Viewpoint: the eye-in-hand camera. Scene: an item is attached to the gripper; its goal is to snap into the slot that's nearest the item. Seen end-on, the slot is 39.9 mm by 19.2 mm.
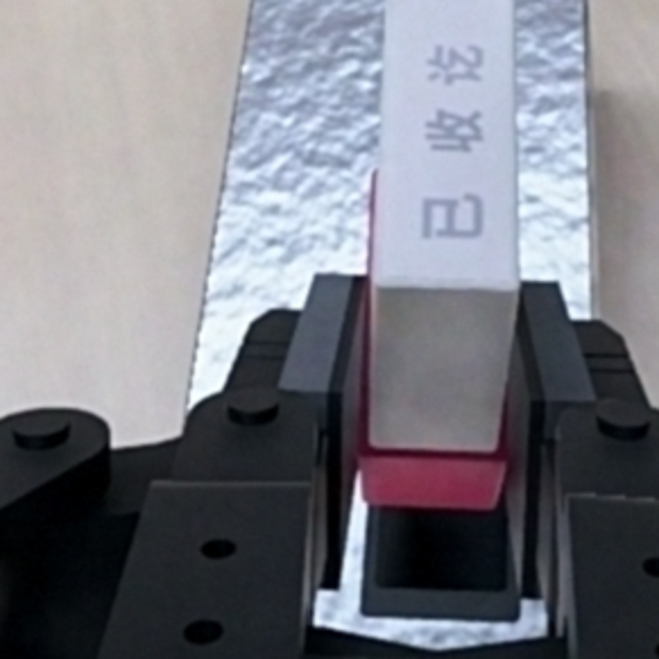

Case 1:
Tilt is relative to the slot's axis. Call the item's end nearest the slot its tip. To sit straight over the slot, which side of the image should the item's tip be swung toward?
Right
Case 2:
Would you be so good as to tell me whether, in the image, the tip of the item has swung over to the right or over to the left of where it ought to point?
It has swung 8° over to the left.
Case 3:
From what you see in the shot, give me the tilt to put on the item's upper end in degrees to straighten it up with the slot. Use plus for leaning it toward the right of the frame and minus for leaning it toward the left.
-8°
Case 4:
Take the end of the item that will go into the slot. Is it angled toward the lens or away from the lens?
Away from the lens
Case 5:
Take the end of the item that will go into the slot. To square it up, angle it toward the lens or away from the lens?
Toward the lens
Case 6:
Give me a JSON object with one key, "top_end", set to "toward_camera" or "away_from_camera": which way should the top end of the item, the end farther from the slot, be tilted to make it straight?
{"top_end": "away_from_camera"}
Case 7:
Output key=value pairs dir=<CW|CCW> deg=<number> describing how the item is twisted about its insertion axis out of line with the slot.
dir=CCW deg=2
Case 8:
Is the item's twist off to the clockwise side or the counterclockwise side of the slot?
counterclockwise
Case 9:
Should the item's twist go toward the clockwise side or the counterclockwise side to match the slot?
clockwise
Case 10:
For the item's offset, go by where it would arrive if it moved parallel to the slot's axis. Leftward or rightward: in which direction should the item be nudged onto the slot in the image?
Leftward
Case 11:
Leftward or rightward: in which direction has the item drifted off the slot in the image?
Rightward
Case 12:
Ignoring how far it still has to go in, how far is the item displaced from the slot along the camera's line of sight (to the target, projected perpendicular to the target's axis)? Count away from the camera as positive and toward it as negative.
+4.4 mm
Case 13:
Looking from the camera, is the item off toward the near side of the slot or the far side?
Far side
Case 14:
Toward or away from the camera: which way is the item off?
Away from the camera
